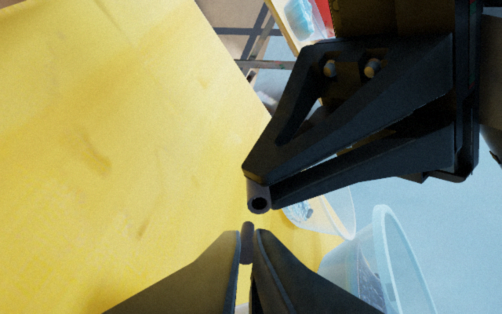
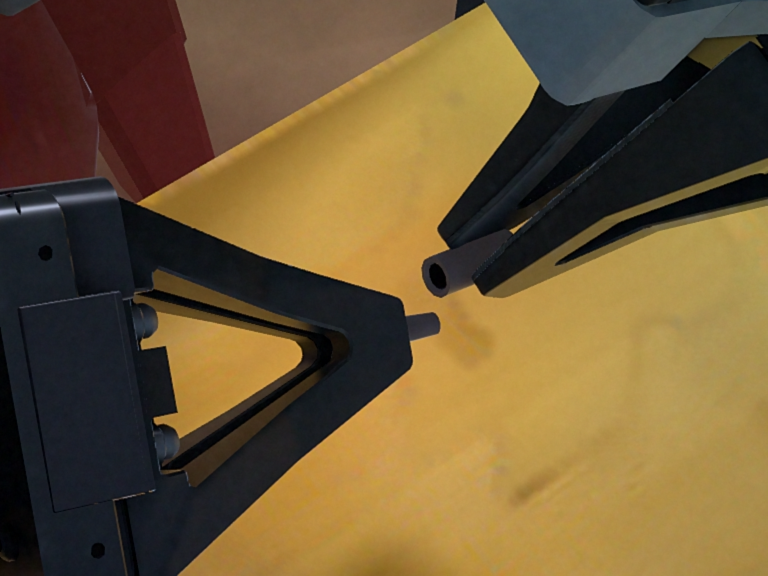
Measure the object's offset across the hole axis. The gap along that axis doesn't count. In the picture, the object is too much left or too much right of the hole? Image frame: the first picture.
Too much left
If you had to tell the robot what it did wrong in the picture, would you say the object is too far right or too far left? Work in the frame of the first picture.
I'd say it's too far left.
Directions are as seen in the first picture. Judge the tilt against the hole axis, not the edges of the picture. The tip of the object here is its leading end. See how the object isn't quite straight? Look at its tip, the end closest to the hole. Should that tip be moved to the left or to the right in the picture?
Left
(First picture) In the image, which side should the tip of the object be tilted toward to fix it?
Left
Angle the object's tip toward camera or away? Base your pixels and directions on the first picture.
toward
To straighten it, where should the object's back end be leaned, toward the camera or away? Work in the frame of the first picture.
It should be leaned away from the camera.
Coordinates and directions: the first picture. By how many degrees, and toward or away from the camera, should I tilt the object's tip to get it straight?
9 degrees, toward the camera.
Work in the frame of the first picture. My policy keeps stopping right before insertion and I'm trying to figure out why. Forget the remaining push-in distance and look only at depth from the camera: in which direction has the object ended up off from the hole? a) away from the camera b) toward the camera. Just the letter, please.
a
